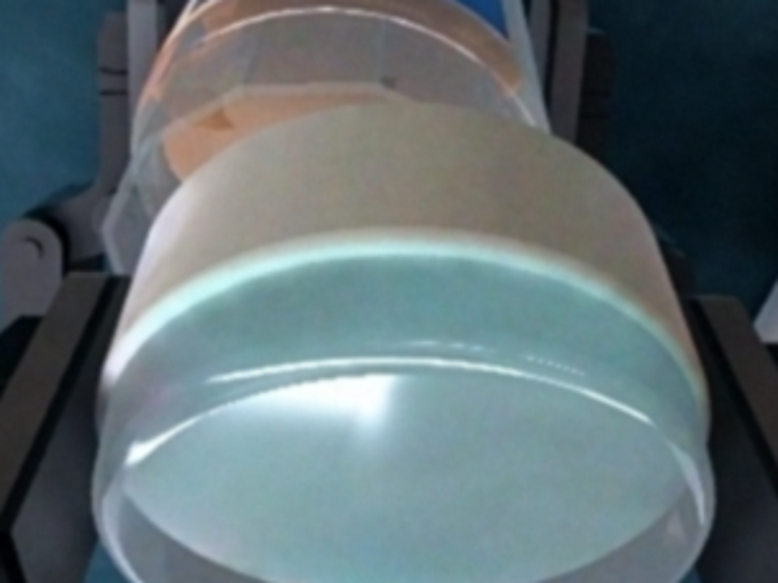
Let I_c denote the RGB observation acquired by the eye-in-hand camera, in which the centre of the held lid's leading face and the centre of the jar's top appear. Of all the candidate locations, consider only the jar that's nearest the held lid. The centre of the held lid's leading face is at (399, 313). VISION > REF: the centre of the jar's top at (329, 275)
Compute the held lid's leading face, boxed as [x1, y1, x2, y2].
[140, 100, 660, 458]

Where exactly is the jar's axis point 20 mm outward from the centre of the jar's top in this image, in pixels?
(314, 393)

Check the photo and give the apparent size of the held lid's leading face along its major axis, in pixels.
520 px

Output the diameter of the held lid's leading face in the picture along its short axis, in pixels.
358 px

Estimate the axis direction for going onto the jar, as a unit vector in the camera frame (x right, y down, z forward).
[0.04, -0.57, 0.82]

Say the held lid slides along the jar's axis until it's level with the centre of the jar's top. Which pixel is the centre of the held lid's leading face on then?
(399, 291)

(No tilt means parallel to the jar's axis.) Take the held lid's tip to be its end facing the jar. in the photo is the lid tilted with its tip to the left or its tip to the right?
left

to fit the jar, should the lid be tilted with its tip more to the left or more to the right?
right

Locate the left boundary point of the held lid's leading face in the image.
(142, 299)

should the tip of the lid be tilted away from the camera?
yes

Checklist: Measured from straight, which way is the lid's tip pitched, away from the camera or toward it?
The tip is pitched 3° toward the camera.

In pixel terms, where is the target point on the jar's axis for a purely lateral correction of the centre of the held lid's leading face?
(326, 296)

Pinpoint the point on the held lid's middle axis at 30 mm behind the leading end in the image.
(401, 531)

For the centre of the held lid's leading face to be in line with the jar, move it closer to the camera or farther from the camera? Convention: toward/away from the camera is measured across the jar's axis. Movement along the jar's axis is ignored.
Closer

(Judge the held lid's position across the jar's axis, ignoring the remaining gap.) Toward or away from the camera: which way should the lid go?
Toward the camera

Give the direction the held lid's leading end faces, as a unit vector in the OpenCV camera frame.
[0.01, -0.61, 0.79]
